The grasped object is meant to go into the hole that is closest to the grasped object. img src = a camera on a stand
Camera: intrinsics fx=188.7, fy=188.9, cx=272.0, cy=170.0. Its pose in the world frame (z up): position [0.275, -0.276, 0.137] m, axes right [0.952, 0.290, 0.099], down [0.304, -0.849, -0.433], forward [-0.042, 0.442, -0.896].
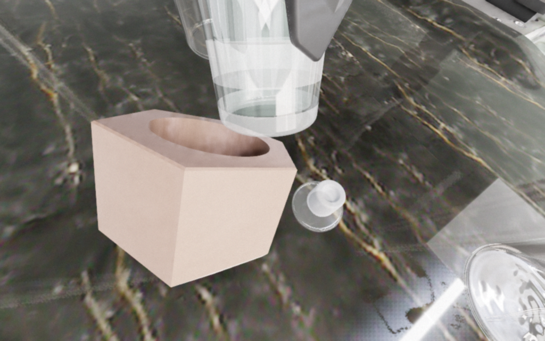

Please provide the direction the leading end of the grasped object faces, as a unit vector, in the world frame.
[0.24, -0.42, -0.88]

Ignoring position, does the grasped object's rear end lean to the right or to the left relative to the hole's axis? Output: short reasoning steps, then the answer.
Leading end at (268, 118)
30 mm back along its center line: (266, 41)
If it were straight, that would be at (287, 47)
The difference has a component of 23.1 px to the left
At about 2.55 px/mm, that's 23.1 / 2.55 = 9.1 mm
Its rear end leans asin(9.1 / 30) = 18° that way, so its leading end points to the right
Answer: Left

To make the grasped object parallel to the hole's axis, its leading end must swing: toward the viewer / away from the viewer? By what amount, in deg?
Toward, 14°

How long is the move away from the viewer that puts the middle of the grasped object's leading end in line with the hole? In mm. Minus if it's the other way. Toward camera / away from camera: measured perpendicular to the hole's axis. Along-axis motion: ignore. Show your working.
Leading end at (268, 118), hole at (215, 134)
Gap along the axis ≈ 9.7 mm
Pushed straight in, it lands at (263, 138)
Its miss has a component of 7.5 px away from the viewer
Scale that way ≈ 0.52 px/mm
Offset = 7.5 / 0.52 = 14.4 mm
Answer: -14.4

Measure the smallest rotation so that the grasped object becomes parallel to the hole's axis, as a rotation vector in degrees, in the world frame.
[-17, 10, -9]

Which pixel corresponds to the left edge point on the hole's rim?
(154, 119)

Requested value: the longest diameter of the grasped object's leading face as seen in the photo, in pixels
92 px

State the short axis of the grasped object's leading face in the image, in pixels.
35 px

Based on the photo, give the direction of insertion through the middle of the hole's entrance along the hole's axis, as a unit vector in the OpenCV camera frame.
[-0.27, 0.90, 0.35]

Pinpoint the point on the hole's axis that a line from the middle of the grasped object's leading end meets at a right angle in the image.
(219, 109)
